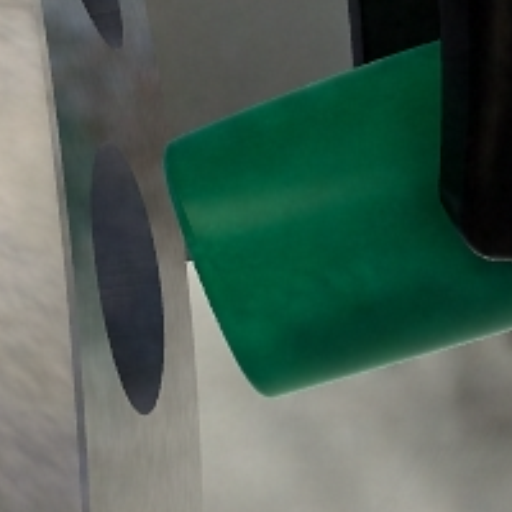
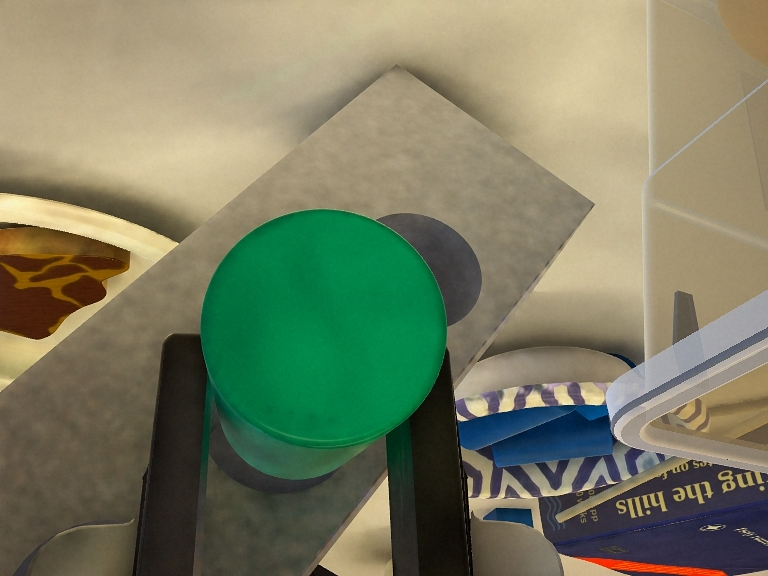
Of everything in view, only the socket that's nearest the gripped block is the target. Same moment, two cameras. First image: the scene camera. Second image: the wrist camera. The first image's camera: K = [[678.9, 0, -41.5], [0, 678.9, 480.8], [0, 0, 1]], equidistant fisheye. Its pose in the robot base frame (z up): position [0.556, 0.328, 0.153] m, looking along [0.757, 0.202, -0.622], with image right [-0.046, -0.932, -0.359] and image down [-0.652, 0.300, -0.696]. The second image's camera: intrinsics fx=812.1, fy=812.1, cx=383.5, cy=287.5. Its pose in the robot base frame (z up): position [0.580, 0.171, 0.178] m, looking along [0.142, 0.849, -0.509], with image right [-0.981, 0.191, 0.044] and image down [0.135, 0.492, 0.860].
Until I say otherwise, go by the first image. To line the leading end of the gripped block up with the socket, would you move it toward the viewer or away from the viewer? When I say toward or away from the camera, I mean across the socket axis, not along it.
Away

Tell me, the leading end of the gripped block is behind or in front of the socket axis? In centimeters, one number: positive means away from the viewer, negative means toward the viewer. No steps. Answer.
-0.23

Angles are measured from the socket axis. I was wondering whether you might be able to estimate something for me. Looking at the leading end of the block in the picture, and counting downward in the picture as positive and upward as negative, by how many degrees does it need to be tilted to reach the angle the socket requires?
-14°

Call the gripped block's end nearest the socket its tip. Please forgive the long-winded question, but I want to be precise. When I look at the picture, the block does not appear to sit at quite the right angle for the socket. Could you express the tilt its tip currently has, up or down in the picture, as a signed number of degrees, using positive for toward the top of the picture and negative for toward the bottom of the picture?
-14°

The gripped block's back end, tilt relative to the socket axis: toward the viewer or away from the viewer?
Toward

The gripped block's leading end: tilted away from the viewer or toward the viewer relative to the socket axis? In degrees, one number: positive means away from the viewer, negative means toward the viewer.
4
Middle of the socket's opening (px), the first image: [134, 277]
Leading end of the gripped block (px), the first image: [220, 270]
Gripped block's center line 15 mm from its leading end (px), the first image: [348, 224]
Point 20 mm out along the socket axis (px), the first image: [307, 261]
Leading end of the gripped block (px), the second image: [297, 399]
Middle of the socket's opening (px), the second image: [281, 415]
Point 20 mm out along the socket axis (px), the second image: [292, 373]
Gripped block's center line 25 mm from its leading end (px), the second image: [306, 376]
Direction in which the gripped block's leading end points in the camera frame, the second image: [-0.16, 0.28, 0.95]
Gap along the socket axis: 1.03 cm
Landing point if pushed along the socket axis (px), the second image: [291, 419]
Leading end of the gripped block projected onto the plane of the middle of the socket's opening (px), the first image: [130, 279]
